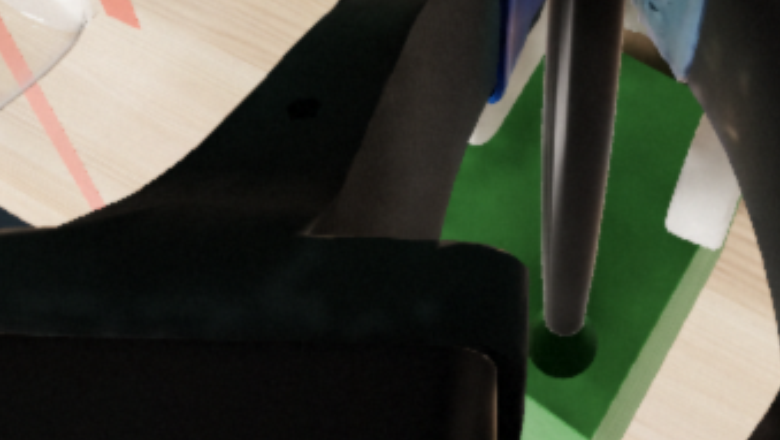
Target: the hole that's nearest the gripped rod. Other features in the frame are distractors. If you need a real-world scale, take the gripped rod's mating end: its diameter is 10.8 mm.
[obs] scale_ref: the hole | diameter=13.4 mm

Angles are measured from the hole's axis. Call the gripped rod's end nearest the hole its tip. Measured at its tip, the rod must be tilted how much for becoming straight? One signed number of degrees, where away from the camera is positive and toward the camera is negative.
+18°
